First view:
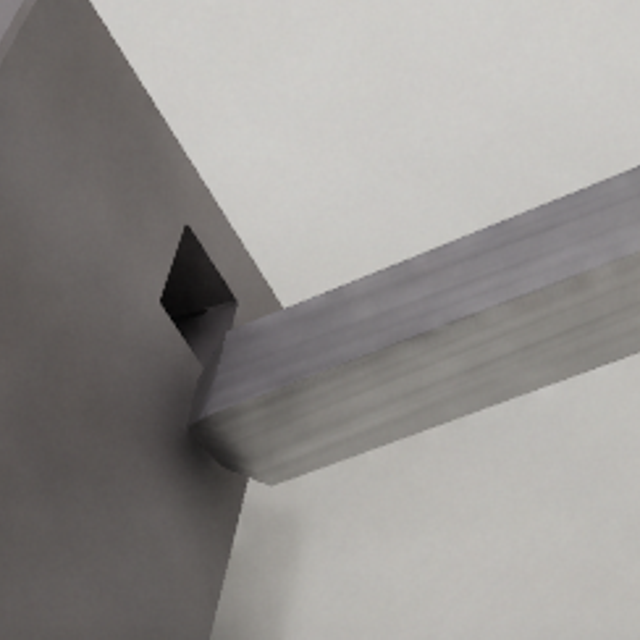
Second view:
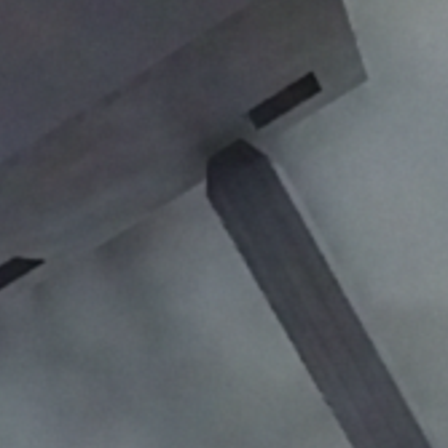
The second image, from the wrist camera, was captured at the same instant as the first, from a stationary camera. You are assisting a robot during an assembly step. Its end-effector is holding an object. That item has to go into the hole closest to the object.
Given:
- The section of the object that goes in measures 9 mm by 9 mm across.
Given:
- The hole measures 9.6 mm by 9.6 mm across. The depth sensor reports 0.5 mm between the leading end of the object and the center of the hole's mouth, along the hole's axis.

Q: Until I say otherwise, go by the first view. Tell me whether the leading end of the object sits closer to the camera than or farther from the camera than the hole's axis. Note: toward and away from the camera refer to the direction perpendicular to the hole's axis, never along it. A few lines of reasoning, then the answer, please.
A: The first view: leading end at [208, 423], hole at [200, 302]
The second view: leading end at [229, 152], hole at [283, 102]
Let g be the gap along the axis, d the offset away from the first view's camera, and s the offset downward in the first view
s ≈ 9.5 mm
In the first view it looks -1.6 mm out along the axis: 0.88 g + 0.47 d - 0.02 s = -1.6
In the second view it looks -8.9 mm across the axis (right is positive): 0.8 d - 0.6 s = -8.9
Solving: g = 0.5 mm, d = -4.0 mm
=> closer
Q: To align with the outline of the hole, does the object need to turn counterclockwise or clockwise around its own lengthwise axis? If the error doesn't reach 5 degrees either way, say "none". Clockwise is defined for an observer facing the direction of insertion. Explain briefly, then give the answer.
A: Across its leading end, its midline runs from [184, 398] to [231, 448]
Matched to the hole, that would run from [185, 397] to [231, 450]
So it's rolled about 3° counterclockwise
=> none
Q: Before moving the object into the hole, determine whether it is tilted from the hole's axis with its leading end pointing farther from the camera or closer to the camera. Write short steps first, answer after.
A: If it were straight, the object would be seen about 62° from end-on
It's seen about 58° from end-on
Its tail end leans 62 - 58 = 4° closer to the camera, so its leading end points farther from the camera
=> farther
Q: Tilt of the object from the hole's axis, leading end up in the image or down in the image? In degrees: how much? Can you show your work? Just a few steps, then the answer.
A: Leading end at [208, 423]
30 mm back along its center line: [538, 297]
If it were straight, that would be at [557, 333]
The difference has a component of 40.4 px up in the image
At about 13.92 px/mm, that's 40.4 / 13.92 = 2.9 mm
Its tail end leans asin(2.9 / 30) = 6° that way, so its leading end points down in the image
=> down, 6 degrees
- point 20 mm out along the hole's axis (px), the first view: [417, 240]
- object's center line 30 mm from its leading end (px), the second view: [351, 366]
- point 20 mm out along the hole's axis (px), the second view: [368, 258]
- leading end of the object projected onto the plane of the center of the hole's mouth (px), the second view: [227, 149]
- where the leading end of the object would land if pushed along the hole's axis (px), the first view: [203, 425]
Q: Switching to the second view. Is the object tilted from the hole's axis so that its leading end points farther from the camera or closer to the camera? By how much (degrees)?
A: farther, 7 degrees
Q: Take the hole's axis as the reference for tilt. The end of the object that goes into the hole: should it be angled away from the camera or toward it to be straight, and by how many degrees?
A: Toward the camera, 7°
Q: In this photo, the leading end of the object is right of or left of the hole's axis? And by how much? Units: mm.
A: left, 8.7 mm
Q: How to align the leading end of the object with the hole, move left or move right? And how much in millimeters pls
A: right, 8.7 mm
